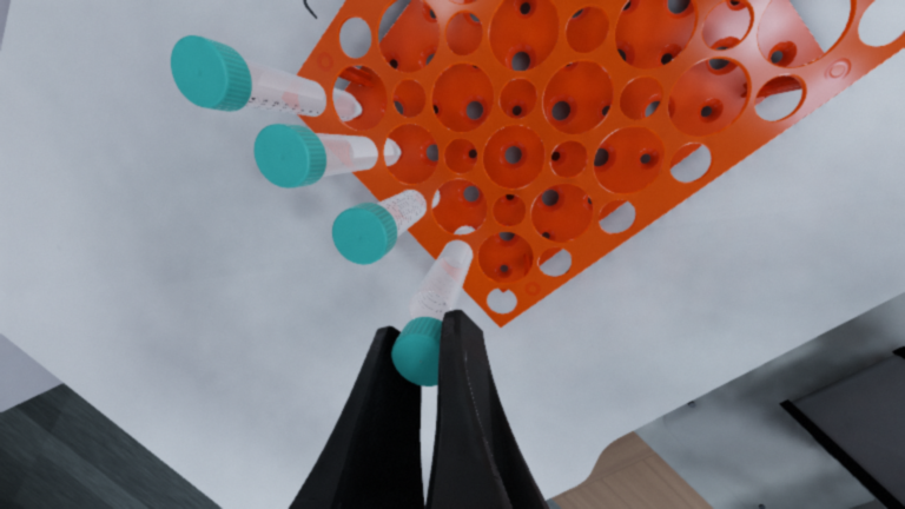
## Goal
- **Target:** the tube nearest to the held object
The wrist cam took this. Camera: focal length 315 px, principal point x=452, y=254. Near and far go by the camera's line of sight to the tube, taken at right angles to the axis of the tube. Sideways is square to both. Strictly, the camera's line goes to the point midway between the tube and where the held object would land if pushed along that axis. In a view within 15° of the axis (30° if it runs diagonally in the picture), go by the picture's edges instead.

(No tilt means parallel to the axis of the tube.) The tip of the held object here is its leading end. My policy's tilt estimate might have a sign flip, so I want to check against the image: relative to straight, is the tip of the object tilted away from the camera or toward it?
The tip is tilted toward the camera.
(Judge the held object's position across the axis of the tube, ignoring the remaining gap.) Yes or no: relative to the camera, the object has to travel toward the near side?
Yes
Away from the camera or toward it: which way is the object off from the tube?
away
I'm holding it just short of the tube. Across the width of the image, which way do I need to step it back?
To the left.
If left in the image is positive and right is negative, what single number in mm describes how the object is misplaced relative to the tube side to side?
-5.1 mm
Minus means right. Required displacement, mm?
5.1 mm
